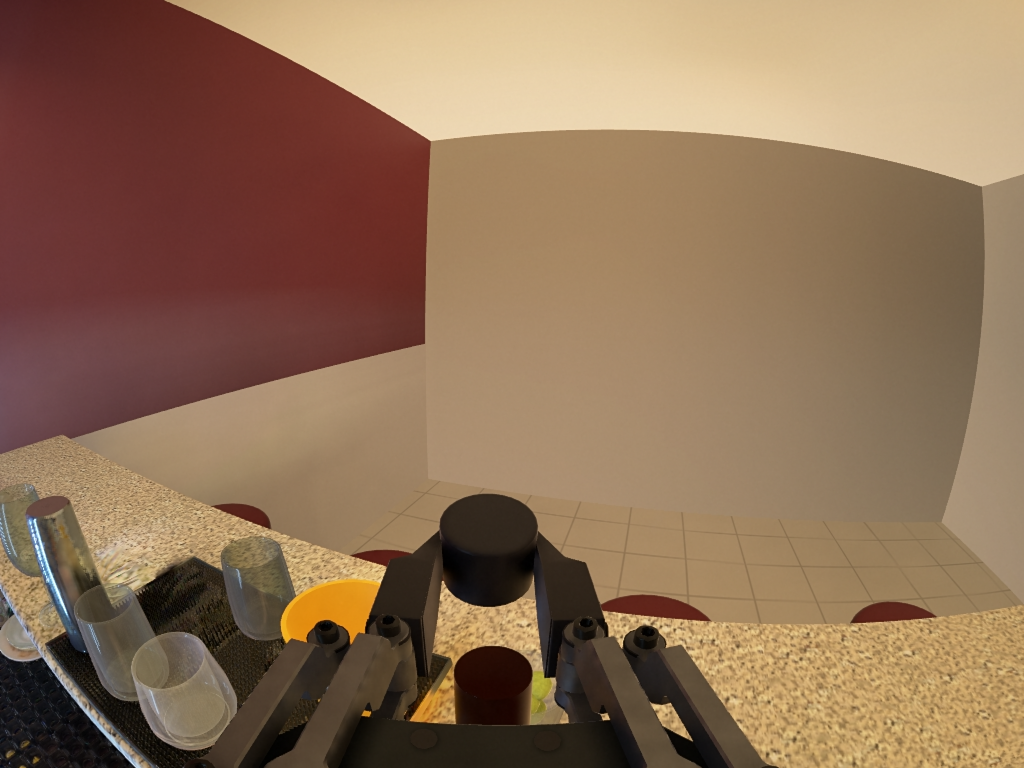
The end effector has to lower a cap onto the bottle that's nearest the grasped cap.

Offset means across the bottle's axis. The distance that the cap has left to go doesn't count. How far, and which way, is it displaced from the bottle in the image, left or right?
2.0 mm left
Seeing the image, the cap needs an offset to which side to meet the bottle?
The right
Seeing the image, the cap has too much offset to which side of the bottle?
The left
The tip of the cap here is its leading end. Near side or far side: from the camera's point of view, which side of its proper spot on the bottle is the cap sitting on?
Far side
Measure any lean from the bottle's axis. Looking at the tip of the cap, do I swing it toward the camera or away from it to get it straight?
Toward
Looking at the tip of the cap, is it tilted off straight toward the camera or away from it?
Away
